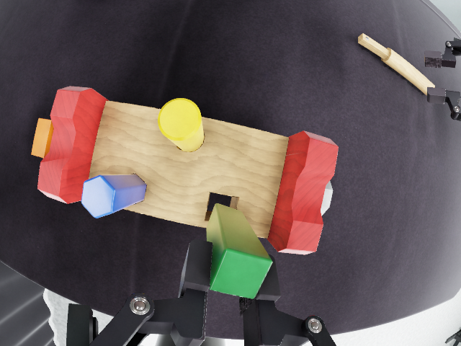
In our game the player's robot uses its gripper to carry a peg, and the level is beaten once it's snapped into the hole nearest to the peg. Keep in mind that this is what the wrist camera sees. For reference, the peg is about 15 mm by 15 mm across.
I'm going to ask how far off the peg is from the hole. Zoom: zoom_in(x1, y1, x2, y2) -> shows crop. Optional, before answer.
zoom_in(160, 180, 280, 300)
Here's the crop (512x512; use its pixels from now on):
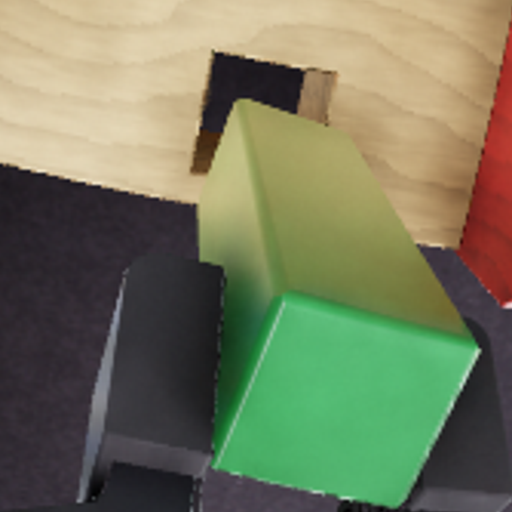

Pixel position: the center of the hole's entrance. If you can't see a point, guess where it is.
[263, 123]

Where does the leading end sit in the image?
[274, 170]

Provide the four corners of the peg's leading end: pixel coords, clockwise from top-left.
[236, 93], [353, 132], [310, 243], [194, 206]

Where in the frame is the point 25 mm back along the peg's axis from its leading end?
[297, 250]

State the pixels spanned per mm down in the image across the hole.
7.9

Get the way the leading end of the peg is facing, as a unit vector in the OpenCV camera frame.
[-0.11, -0.10, 0.99]

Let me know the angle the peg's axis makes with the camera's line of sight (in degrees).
18.5

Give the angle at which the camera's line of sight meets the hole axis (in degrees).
10.7

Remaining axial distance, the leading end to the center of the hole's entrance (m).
Unclear when looking along the axis: roughly 0.0010 to 0.0130 m. A side view would help.

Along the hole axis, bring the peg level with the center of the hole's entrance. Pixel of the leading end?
[271, 161]

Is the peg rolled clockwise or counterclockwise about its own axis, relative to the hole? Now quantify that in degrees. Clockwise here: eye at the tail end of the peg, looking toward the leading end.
8.0 deg clockwise

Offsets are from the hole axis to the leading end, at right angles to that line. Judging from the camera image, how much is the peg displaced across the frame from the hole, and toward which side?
1.0 mm toward the right

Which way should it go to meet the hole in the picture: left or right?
Left

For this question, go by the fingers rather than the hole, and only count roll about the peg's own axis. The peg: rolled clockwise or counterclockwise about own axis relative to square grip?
clockwise

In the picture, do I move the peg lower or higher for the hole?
Move it higher in the picture.

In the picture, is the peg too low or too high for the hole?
It's too low in the picture.

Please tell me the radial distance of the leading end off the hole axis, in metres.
0.0049
